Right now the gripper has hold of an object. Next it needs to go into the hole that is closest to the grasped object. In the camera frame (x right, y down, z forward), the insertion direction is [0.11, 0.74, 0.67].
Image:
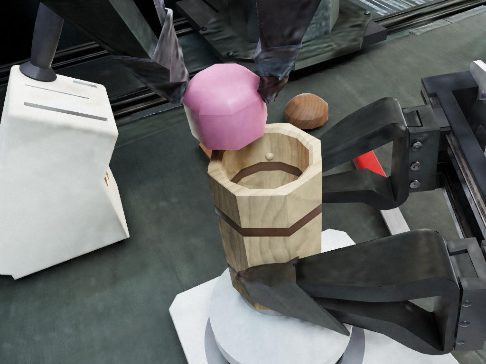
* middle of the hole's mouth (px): (264, 156)
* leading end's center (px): (231, 133)
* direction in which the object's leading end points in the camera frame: [0.13, 0.66, 0.74]
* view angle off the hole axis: 51.1 degrees
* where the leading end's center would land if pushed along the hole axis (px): (233, 146)
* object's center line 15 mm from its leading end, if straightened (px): (226, 99)

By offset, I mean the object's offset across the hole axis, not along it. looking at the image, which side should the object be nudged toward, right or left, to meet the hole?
right

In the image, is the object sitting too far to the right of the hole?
No

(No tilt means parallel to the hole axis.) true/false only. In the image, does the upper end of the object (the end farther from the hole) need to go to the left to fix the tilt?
false

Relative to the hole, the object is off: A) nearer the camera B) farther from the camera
B

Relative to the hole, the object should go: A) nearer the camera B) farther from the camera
A

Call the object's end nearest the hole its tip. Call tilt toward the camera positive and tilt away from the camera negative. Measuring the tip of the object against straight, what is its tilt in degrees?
-5.7°

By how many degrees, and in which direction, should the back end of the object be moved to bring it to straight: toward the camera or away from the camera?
5.7°, away from the camera
